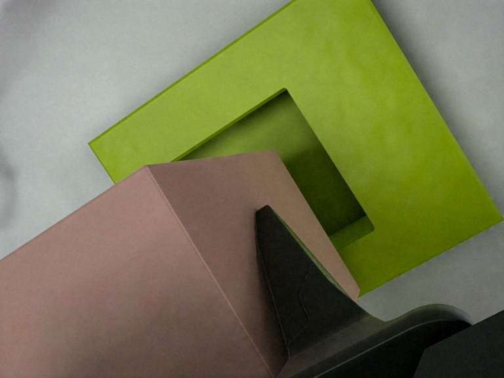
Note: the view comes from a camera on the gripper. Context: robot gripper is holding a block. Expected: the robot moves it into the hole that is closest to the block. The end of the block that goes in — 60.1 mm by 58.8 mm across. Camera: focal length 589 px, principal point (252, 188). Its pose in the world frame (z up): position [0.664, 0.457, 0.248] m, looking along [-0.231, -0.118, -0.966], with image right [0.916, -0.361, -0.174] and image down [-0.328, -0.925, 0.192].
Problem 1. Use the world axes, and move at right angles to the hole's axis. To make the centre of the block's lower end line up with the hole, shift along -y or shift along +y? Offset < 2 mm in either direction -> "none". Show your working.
Move right ≈ 3.1 mm, along [0.93, -0.37, 0.00]
Move toward the bottom of the picture ≈ -20.1 mm, along [-0.37, -0.93, 0.00]
y: 3.1 × -0.37 + -20.1 × -0.93 = 17.5 mm
Answer: +y

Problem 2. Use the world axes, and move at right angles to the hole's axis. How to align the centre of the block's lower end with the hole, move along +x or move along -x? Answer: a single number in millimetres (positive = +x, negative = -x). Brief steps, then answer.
Move right ≈ 3.1 mm, along [0.93, -0.37, 0.00]
Move toward the bottom of the picture ≈ -20.1 mm, along [-0.37, -0.93, 0.00]
x: 3.1 × 0.93 + -20.1 × -0.37 = 10.3 mm
Answer: 10.3

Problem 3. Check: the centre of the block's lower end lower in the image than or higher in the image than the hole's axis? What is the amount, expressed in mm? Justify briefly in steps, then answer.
Leading end at (248, 258), hole at (259, 202)
Gap along the axis ≈ 5.1 mm
Pushed straight in, it lands at (250, 254)
Its miss has a component of 52.6 px toward the bottom of the picture
Scale that way ≈ 2.61 px/mm
Offset = 52.6 / 2.61 = 20.2 mm
Answer: 20.2 mm lower

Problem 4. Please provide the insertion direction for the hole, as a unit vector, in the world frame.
[0.00, 0.00, -1.00]

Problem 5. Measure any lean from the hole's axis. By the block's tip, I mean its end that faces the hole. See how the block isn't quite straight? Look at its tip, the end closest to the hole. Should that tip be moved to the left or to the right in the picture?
Left

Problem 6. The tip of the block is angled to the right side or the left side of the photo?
It is angled to the right side.

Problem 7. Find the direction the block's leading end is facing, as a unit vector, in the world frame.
[0.06, -0.13, -0.99]

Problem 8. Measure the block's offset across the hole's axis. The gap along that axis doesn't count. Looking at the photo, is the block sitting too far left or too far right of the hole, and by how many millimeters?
Too far left, 3.1 mm

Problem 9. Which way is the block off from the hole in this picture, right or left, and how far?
Left, 3.1 mm

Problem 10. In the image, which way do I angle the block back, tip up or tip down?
Tip up

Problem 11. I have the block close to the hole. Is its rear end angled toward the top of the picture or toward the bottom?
Top
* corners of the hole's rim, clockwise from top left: (148, 176), (285, 85), (375, 229), (234, 308)
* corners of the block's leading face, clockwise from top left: (145, 229), (275, 147), (361, 290), (223, 363)
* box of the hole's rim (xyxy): [148, 85, 375, 308]
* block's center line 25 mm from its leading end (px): (227, 274)
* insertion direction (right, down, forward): [0.17, -0.19, 0.97]
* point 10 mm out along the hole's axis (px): (254, 208)
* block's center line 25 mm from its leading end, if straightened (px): (234, 282)
